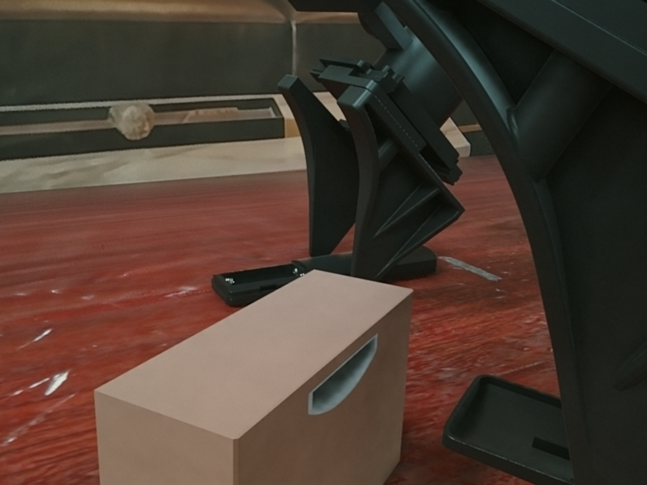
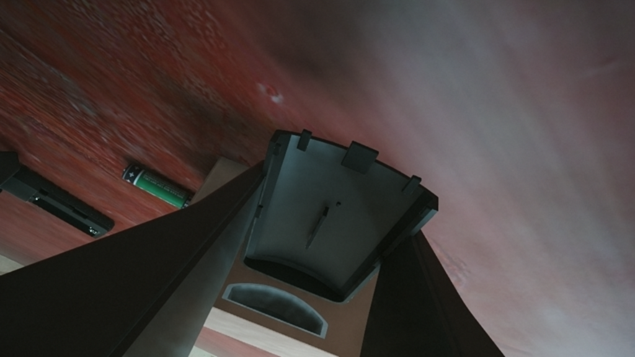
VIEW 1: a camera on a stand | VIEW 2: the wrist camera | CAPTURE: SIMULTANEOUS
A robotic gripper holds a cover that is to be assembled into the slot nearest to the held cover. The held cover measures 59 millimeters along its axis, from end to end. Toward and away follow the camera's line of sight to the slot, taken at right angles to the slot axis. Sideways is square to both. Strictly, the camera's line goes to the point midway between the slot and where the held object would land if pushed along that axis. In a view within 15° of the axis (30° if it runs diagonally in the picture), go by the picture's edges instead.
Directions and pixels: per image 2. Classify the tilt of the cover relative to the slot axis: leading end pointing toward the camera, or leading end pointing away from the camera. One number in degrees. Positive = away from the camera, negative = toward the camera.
-5

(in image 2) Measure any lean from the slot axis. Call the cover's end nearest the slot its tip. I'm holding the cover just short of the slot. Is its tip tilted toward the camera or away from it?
Toward the camera.

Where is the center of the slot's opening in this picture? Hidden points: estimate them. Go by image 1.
[345, 379]

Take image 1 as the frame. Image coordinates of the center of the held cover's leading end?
[457, 411]

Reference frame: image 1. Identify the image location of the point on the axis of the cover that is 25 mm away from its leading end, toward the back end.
[558, 448]

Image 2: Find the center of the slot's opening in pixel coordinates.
[278, 304]

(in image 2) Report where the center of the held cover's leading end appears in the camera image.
[294, 276]

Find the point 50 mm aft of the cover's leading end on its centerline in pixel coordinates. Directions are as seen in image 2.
[347, 181]

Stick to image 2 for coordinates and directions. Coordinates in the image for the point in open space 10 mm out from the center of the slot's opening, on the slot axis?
[282, 296]

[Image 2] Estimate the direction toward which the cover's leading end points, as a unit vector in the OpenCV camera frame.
[-0.29, 0.63, 0.73]

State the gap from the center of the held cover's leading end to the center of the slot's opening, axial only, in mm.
31.3 mm

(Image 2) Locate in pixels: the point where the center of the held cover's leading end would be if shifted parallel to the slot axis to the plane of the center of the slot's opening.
[278, 302]

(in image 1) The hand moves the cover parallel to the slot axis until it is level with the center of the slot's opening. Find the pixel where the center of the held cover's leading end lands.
[346, 380]
